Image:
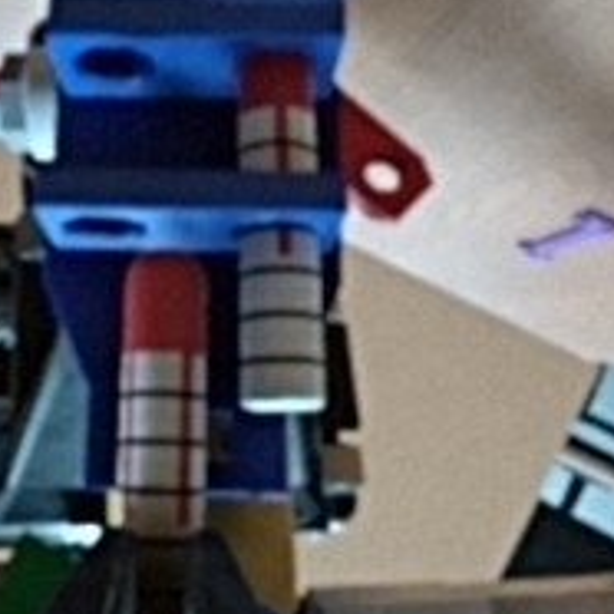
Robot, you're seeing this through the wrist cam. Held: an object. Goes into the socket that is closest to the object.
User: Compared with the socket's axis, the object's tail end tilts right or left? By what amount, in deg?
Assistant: 0°
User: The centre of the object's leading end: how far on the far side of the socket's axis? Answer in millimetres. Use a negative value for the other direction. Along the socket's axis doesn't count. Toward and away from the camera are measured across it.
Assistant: -3
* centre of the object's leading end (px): [167, 254]
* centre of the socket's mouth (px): [106, 228]
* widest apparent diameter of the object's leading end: 67 px
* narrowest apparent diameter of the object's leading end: 17 px
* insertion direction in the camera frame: [0.02, -0.97, 0.25]
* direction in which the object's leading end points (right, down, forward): [0.03, -0.97, 0.26]
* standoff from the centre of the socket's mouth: 4 mm
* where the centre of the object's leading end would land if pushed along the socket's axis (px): [168, 224]
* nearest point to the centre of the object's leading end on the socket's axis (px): [105, 257]
